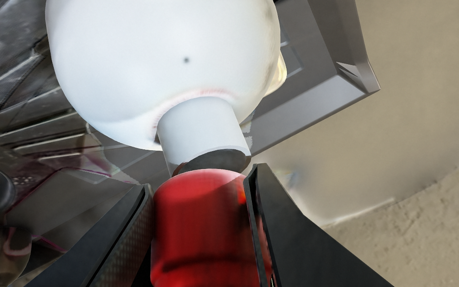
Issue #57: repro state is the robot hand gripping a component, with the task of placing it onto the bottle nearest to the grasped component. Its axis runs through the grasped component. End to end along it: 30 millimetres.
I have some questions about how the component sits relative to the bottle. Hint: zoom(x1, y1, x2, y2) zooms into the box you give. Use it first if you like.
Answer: zoom(120, 57, 350, 287)
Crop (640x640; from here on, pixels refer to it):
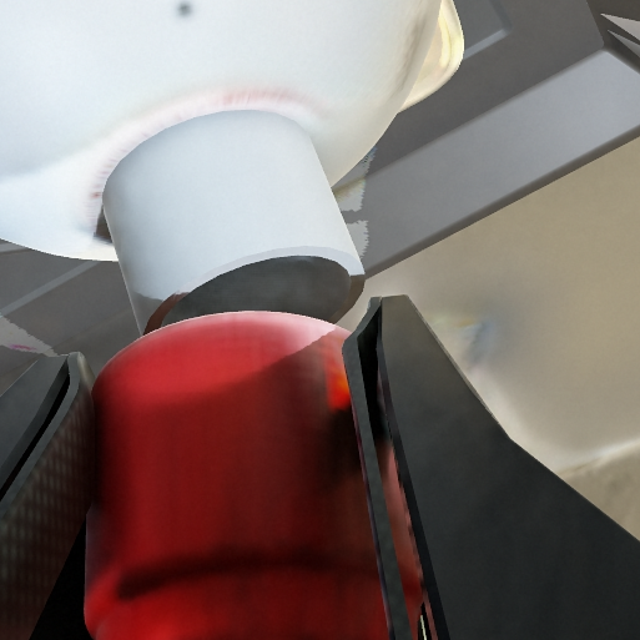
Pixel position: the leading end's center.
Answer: (243,386)
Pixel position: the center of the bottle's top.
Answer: (256,312)
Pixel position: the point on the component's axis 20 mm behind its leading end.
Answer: (255,593)
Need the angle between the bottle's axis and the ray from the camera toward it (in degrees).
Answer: 64°
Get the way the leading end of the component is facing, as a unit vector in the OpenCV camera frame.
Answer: [-0.08, -0.80, 0.59]
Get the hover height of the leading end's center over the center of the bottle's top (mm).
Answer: 7 mm
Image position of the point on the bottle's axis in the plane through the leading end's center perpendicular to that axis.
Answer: (279,376)
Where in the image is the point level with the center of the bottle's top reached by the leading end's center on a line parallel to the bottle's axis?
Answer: (221,321)
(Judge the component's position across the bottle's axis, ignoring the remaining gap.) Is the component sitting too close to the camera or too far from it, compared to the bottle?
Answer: Too close
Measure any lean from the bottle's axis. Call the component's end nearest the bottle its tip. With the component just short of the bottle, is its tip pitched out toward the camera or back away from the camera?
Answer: Back away from the camera
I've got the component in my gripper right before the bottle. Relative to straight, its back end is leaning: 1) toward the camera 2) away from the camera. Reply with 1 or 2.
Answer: 1
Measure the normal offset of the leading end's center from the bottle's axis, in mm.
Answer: 4 mm
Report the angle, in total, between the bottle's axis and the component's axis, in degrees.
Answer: 15°
